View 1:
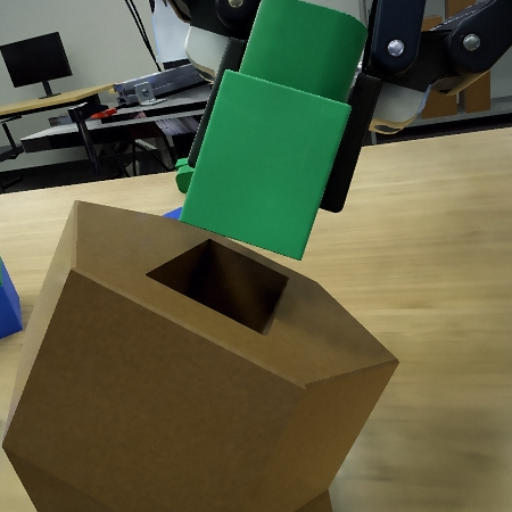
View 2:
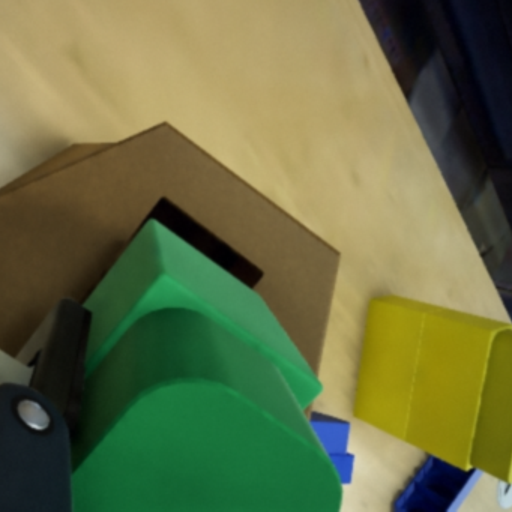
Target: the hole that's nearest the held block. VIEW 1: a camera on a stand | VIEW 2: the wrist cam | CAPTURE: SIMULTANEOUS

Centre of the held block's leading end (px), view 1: [251, 236]
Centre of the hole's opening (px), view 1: [231, 276]
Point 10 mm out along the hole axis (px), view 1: [245, 246]
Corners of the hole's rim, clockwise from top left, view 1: [144, 274], [209, 238], [289, 277], [267, 337]
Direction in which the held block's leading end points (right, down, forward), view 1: [-0.30, 0.95, 0.07]
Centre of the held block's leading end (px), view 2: [123, 357]
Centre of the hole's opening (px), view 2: [135, 329]
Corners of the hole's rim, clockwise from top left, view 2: [163, 194], [265, 273], [110, 455], [17, 380]
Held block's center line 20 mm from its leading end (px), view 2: [121, 406]
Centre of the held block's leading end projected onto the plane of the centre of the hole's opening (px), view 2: [125, 342]
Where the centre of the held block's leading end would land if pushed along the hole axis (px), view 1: [234, 273]
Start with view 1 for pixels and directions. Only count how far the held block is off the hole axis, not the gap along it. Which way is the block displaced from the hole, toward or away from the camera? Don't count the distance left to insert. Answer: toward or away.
away
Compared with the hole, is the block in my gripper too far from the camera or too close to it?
It's too far from the camera.
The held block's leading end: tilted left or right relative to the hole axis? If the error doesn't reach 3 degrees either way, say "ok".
Right
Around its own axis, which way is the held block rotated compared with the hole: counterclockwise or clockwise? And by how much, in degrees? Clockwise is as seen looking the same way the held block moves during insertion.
1 degree counterclockwise
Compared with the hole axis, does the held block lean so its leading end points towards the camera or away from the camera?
Towards
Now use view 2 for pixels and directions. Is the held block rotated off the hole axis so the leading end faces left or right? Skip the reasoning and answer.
Left
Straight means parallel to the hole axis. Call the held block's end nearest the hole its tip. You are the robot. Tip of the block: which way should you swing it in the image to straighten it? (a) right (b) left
a
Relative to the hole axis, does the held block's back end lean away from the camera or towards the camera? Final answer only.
Away
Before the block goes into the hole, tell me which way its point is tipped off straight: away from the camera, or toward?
Toward
